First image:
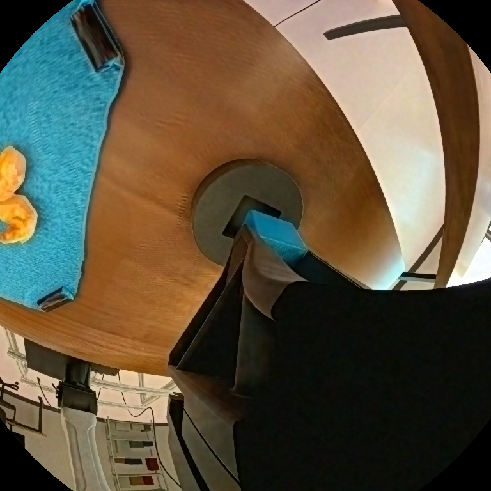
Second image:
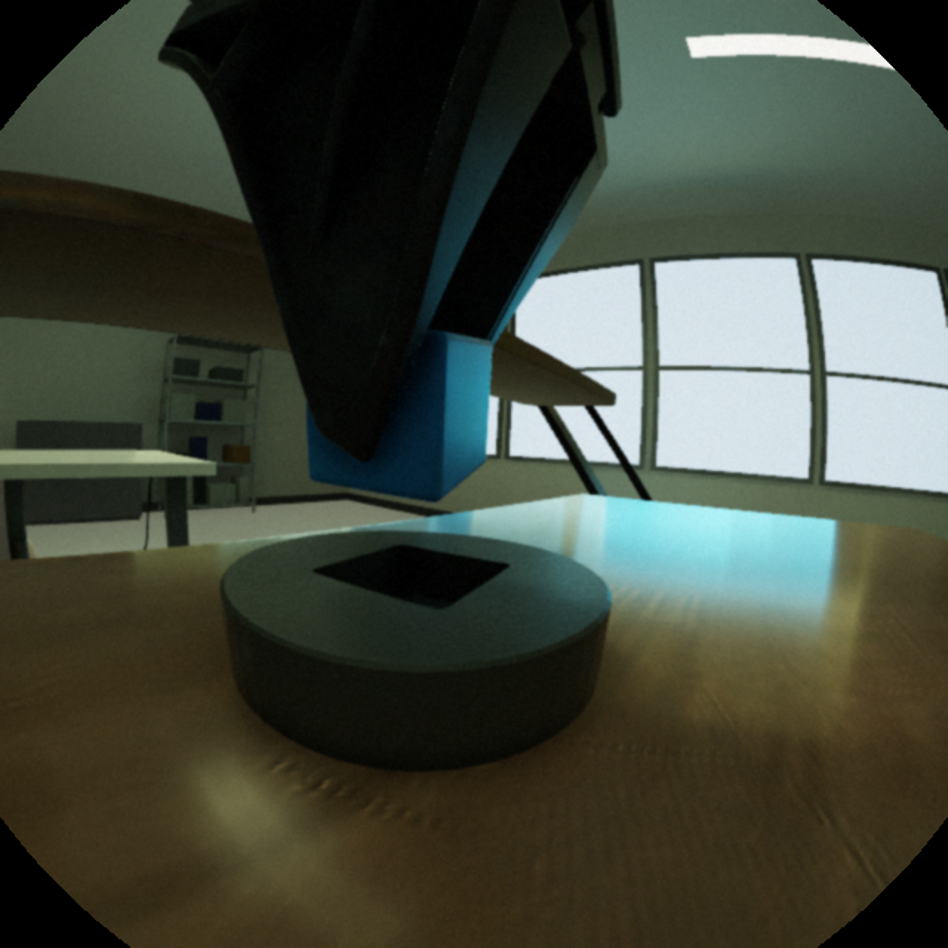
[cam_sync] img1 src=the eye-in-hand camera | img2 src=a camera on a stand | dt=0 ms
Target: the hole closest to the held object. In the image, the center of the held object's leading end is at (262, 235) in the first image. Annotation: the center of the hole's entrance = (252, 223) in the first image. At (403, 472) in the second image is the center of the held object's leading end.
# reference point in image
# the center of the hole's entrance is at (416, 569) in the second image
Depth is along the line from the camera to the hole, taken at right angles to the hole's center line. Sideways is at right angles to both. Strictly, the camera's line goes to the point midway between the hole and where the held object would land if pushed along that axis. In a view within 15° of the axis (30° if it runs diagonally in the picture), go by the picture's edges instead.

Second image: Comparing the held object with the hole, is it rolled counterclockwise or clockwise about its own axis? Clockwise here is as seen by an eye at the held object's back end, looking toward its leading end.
Counterclockwise
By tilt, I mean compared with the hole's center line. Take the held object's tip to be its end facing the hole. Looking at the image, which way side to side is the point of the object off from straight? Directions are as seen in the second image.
Right
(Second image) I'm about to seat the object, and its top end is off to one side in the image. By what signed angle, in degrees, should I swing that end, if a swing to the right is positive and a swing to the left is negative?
2°
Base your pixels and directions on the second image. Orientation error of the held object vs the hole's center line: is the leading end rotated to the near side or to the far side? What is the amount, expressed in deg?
Far side, 13 deg
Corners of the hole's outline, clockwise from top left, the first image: (244, 193), (282, 212), (259, 247), (221, 234)
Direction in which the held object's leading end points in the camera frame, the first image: [-0.10, -0.57, 0.82]
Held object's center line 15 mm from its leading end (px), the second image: (404, 401)
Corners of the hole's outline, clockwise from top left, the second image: (308, 570), (400, 543), (512, 564), (442, 610)
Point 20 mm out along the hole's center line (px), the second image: (419, 480)
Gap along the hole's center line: 21.7 mm
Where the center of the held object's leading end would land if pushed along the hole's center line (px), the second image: (400, 570)
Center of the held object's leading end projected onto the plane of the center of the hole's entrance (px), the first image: (250, 219)
